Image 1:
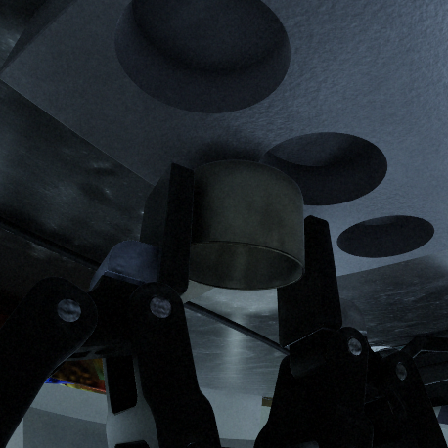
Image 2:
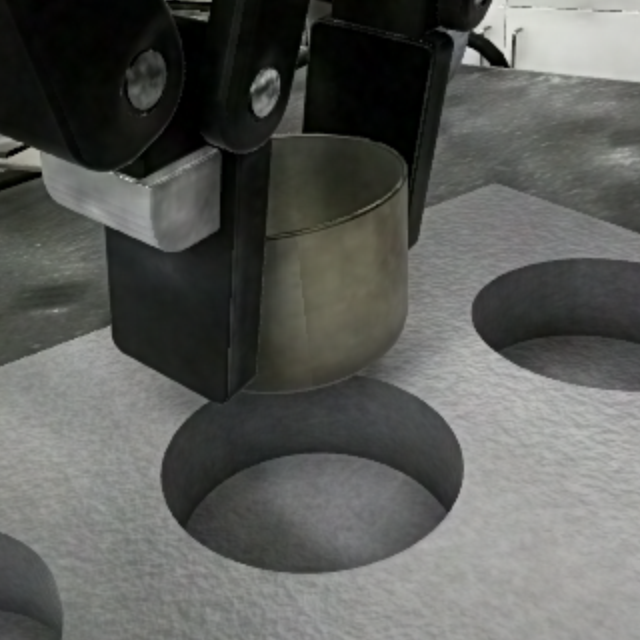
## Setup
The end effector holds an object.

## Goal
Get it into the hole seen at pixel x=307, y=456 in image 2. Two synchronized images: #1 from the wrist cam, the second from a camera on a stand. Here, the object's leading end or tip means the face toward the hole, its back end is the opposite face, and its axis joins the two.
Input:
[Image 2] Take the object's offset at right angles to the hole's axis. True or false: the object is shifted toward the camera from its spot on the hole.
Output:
False
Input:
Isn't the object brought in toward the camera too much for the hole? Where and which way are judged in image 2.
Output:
No
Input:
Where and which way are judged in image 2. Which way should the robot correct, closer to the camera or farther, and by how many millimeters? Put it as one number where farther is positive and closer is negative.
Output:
-26.0 mm
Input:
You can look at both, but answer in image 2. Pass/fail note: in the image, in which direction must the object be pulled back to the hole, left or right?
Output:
Right
